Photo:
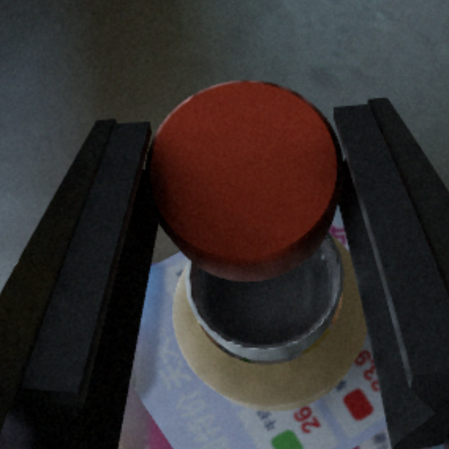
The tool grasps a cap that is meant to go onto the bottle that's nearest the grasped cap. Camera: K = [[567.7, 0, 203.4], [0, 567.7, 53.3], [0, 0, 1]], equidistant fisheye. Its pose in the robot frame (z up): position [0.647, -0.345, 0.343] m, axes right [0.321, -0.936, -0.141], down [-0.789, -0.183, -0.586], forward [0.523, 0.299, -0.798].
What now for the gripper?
Tilt the cap's top 4° further from the camera, pivoting on its leading end. Move the cap 18 mm nearer to the camera. Then guide it straight on.
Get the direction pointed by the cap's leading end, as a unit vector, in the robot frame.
[0.07, 0.03, -1.00]
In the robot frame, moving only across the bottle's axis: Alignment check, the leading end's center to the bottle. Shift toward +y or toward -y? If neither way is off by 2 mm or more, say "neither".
-y
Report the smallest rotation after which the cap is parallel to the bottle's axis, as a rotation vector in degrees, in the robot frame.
[-2, 4, 0]
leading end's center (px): (248, 195)
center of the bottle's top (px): (264, 275)
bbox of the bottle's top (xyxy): [185, 203, 343, 353]
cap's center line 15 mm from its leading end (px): (244, 173)
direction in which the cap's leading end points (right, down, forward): [0.13, 0.52, 0.84]
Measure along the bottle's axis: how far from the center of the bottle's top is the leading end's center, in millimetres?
Hard to tell from nearly end-on: probably 2 to 16 mm. A look from the side would settle it.
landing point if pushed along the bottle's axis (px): (250, 204)
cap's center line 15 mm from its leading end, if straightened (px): (243, 168)
